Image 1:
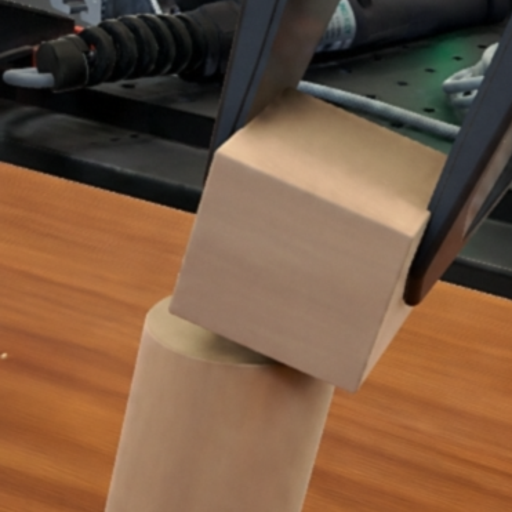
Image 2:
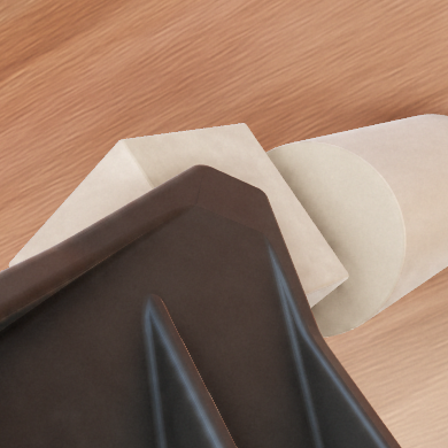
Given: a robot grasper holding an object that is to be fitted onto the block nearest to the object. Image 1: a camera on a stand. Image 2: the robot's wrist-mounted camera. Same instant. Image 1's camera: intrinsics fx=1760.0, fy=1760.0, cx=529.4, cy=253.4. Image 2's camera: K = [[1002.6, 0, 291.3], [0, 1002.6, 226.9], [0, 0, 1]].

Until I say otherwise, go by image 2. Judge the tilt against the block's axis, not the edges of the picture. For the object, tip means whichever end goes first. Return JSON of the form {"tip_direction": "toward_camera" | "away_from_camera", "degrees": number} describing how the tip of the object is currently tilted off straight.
{"tip_direction": "toward_camera", "degrees": 16}
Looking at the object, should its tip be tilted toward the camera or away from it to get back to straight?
away
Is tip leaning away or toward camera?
toward
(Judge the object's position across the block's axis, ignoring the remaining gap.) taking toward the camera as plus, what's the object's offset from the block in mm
-10.1 mm
